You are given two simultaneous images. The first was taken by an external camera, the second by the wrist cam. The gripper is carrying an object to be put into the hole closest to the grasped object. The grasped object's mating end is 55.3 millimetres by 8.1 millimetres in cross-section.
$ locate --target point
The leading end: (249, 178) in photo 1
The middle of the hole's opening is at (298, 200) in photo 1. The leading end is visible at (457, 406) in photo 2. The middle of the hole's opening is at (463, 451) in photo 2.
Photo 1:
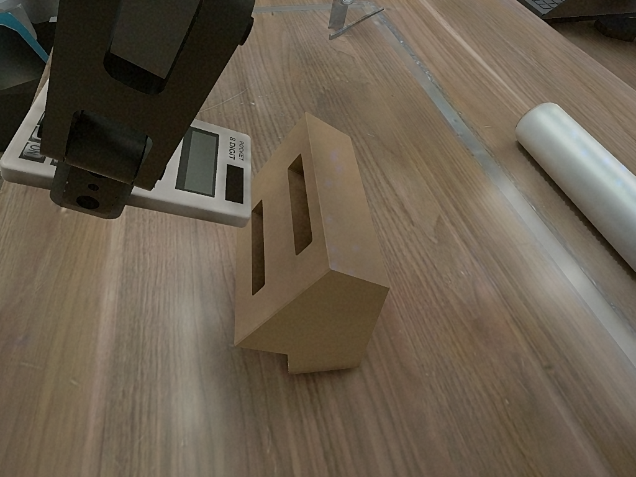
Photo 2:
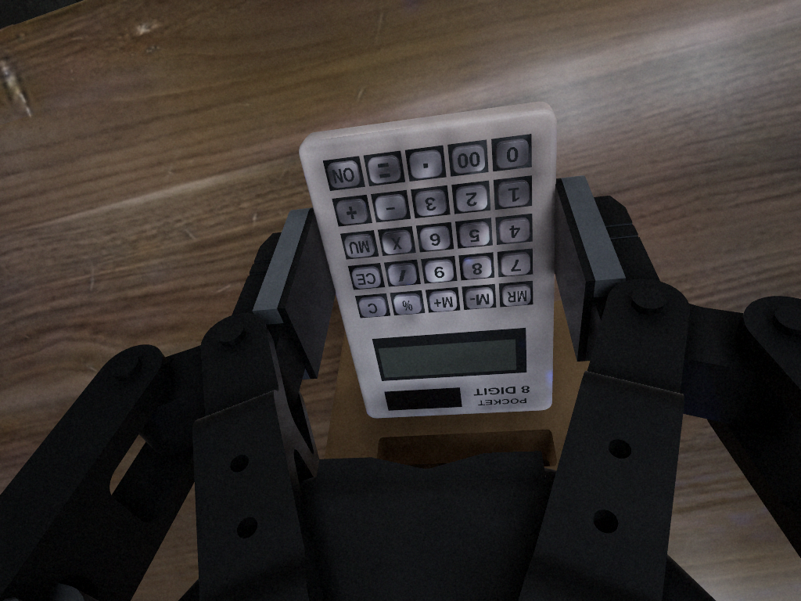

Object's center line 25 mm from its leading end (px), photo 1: (193, 164)
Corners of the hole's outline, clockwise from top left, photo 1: (301, 152), (312, 241), (295, 257), (287, 168)
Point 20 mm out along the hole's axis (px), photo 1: (264, 186)
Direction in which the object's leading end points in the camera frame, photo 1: [0.89, 0.19, 0.41]
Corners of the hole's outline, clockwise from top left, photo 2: (378, 437), (551, 429), (558, 466), (375, 473)
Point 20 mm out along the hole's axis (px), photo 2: (458, 419)
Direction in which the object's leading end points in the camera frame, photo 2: [0.15, 0.82, 0.55]
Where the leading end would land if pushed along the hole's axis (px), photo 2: (464, 452)
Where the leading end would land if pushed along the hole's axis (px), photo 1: (299, 199)

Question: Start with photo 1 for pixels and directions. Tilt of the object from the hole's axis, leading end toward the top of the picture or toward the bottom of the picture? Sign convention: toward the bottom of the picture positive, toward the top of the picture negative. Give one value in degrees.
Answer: -8

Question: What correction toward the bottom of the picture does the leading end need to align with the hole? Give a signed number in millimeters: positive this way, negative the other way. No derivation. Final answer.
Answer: 0.5

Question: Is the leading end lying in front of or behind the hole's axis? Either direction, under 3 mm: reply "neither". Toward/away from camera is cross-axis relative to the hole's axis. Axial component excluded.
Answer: neither

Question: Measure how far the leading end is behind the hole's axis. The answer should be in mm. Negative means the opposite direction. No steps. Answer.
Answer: 0.0

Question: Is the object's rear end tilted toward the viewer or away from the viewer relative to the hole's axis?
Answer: Away

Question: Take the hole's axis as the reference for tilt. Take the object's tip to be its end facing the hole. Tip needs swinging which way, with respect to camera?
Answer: Away from the camera.
